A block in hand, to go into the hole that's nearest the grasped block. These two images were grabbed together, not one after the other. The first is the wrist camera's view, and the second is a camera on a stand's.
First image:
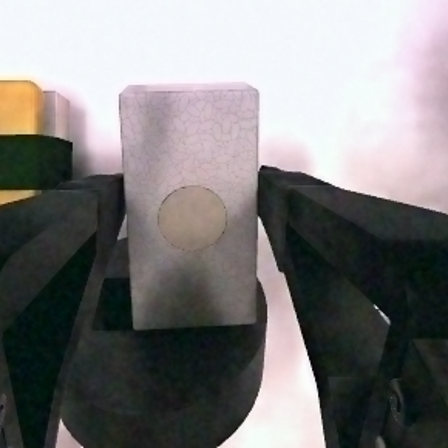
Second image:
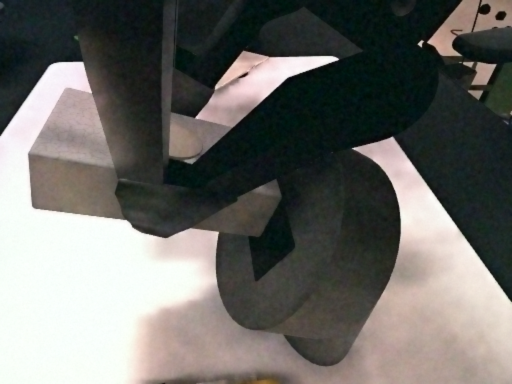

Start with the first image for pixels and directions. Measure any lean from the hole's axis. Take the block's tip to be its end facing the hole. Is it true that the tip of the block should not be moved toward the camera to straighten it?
Yes
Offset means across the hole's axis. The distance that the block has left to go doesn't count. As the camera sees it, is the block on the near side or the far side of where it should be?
the near side
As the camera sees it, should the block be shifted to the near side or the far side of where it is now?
the far side
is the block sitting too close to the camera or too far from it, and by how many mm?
too close to the camera, 7 mm
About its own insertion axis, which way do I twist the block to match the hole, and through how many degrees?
Clockwise, through 2 degrees.
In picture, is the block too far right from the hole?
Yes
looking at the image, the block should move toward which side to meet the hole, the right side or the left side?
the left side
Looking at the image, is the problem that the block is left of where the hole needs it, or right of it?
It's right of it.
